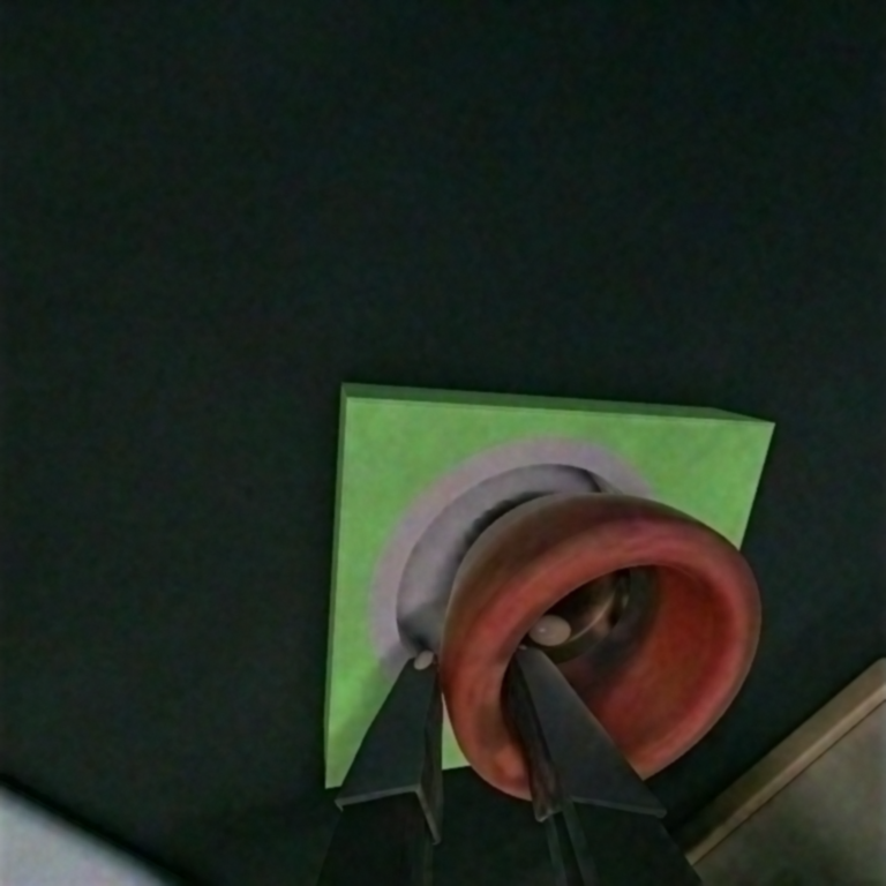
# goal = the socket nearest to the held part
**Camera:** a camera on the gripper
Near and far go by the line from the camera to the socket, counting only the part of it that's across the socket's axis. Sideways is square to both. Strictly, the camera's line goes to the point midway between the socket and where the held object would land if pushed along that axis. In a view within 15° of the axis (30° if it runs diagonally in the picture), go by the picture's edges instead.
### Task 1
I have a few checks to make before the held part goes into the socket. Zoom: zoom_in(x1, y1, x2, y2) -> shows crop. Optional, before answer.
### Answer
zoom_in(310, 360, 790, 840)
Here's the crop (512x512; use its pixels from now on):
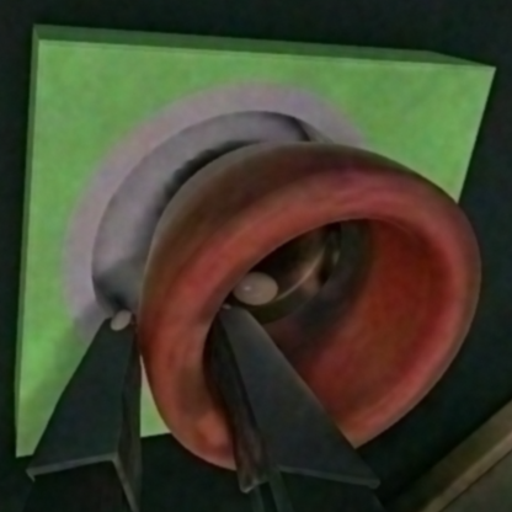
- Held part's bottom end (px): [254, 240]
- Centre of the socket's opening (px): [235, 248]
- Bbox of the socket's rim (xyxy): [91, 110, 360, 369]
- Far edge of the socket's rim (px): [301, 329]
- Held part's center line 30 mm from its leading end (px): [325, 332]
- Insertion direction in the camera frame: [-0.25, -0.26, 0.93]
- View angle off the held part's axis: 44°
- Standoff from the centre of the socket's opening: 2.5 mm
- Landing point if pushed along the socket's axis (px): [249, 235]
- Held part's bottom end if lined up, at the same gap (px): [239, 254]

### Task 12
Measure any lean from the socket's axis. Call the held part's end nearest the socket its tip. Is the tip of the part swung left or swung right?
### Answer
It's swung right.

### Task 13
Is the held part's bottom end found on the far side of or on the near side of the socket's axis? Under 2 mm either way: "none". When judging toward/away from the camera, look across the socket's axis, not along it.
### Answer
none

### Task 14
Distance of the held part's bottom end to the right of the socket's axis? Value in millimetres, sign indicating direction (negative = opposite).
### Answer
5.0

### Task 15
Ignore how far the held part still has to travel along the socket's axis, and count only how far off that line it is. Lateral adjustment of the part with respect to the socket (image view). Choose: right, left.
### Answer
Left

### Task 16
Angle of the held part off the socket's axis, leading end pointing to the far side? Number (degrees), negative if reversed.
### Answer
-2

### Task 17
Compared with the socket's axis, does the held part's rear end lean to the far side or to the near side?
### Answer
Far side
